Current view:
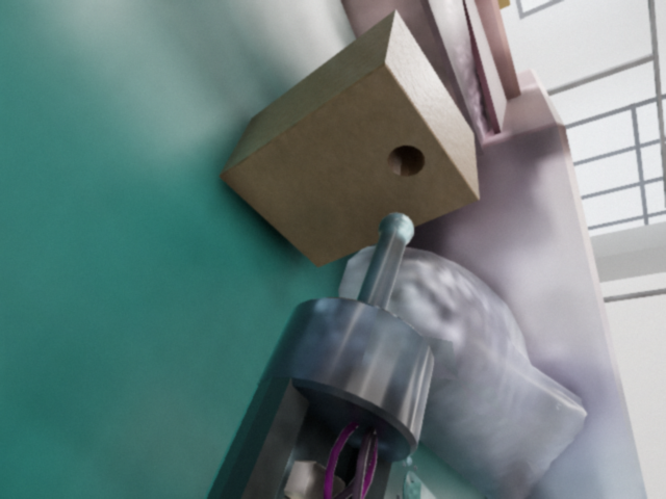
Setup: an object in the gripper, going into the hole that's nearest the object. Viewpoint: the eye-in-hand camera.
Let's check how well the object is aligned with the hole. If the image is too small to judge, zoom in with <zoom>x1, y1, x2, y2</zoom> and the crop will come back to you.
<zoom>290, 130, 520, 360</zoom>
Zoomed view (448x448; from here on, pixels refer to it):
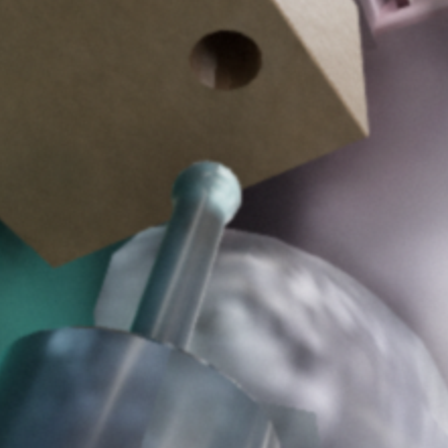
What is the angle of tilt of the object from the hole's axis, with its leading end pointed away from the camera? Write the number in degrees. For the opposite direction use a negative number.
-2
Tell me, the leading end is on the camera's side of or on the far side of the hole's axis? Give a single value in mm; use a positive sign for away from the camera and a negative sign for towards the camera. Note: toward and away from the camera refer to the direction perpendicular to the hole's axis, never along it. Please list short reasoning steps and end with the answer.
Leading end at (213, 172), hole at (225, 61)
Gap along the axis ≈ 20.9 mm
Pushed straight in, it lands at (223, 66)
Its miss has a component of 5.7 px away from the camera
Scale that way ≈ 6.38 px/mm
Offset = 5.7 / 6.38 = 0.9 mm
Answer: 0.9
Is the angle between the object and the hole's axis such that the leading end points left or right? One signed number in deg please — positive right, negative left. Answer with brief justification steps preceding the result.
Leading end at (213, 172)
30 mm back along its center line: (141, 389)
If it were straight, that would be at (191, 392)
The difference has a component of 50.7 px left
At about 10.9 px/mm, that's 50.7 / 10.9 = 4.7 mm
Its tail end leans asin(4.7 / 30) = 9° that way, so its leading end points right
Answer: 9
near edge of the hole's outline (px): (228, 29)
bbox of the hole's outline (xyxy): [189, 30, 261, 90]
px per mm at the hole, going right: 7.7
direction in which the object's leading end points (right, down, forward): [0.32, -0.72, 0.62]
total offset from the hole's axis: 0.9 mm
